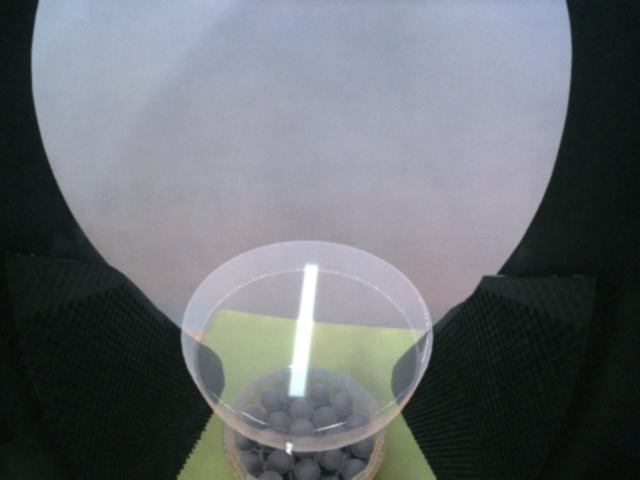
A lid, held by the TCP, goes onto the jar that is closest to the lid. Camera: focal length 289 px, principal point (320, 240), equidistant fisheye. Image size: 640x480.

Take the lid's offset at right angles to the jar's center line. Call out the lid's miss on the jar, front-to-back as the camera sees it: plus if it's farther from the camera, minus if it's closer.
+7 mm
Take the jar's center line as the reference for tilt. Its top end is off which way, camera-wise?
Toward the camera.
